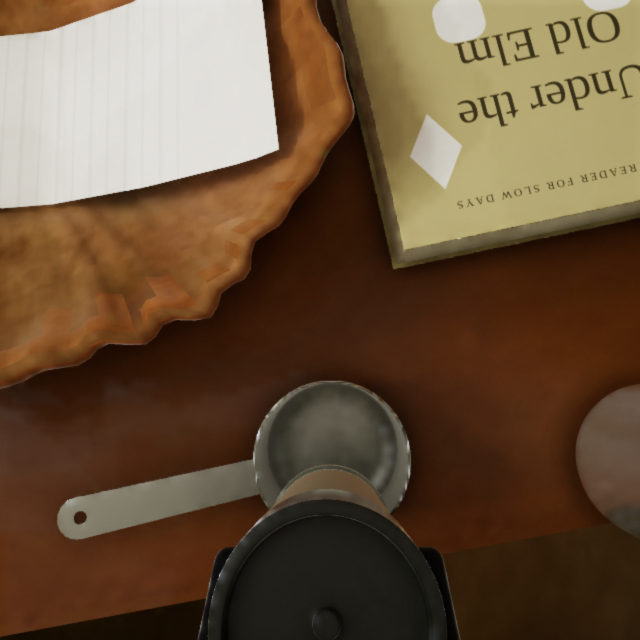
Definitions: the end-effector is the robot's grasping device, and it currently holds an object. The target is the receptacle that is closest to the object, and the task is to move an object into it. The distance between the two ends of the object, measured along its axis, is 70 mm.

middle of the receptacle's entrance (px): (331, 459)
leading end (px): (330, 525)
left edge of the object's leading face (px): (271, 525)
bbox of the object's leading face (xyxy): [272, 464, 389, 590]
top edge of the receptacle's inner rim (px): (331, 382)
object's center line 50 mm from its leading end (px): (328, 581)
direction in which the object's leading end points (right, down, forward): [0.03, 0.25, 0.97]
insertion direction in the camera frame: [0.04, 0.11, 0.99]
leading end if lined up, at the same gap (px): (330, 478)
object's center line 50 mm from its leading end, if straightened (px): (326, 625)
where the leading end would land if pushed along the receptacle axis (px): (331, 498)
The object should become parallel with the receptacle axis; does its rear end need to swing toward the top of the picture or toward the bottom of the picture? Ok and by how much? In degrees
down, 8°
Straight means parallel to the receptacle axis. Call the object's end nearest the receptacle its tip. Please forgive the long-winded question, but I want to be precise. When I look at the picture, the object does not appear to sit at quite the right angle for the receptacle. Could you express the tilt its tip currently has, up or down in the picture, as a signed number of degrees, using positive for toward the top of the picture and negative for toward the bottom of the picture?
-8°
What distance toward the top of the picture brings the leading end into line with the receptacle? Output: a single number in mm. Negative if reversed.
12.9
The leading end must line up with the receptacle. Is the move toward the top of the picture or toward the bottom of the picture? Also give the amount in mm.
up, 12.9 mm
